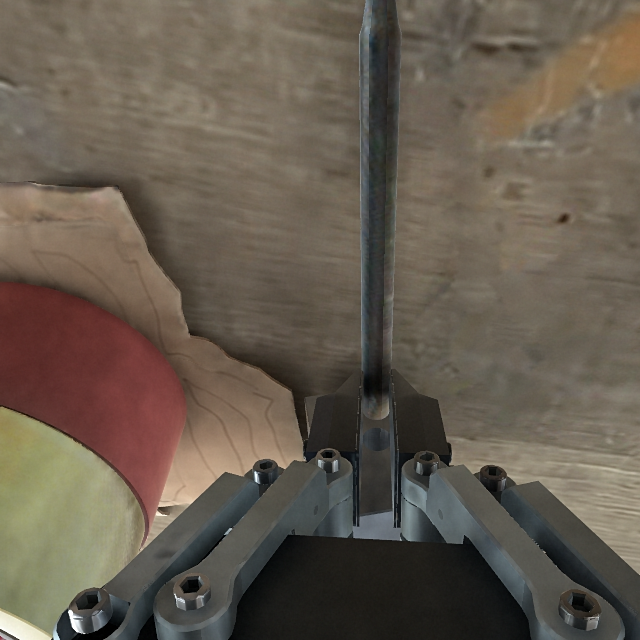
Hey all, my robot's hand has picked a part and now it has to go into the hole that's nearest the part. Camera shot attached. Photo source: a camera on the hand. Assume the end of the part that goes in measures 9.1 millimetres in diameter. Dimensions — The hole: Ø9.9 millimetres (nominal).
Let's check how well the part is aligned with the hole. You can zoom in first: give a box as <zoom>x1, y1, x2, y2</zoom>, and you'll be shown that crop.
<zoom>290, 340, 440, 490</zoom>
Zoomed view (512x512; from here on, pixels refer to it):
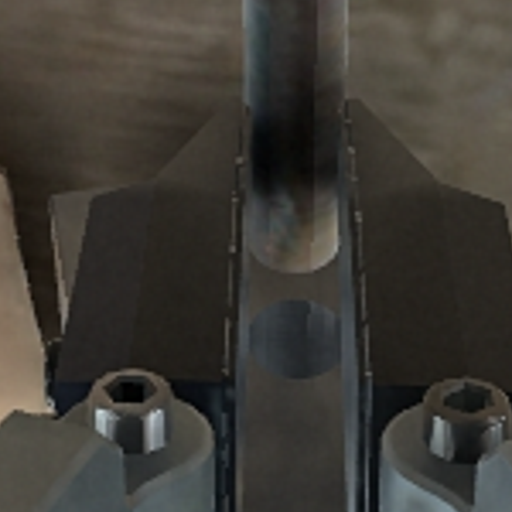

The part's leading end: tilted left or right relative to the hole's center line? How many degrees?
0°

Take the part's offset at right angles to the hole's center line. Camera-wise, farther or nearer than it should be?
Farther

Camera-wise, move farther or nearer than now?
Nearer

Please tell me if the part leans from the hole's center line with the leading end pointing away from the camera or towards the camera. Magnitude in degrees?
towards, 5°

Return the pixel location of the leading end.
[293, 248]

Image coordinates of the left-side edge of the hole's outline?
[246, 336]

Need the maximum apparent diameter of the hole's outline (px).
100 px

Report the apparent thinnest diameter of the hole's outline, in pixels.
79 px

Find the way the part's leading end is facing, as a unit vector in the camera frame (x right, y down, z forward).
[0.05, 0.82, 0.58]

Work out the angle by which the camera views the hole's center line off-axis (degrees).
38°

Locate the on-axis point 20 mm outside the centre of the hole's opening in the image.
[299, 201]

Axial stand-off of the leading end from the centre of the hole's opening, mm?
9 mm

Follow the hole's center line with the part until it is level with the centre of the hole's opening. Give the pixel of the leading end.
[292, 309]

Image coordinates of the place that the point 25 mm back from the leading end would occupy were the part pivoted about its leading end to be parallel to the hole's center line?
[296, 62]

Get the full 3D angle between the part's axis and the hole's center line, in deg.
5°
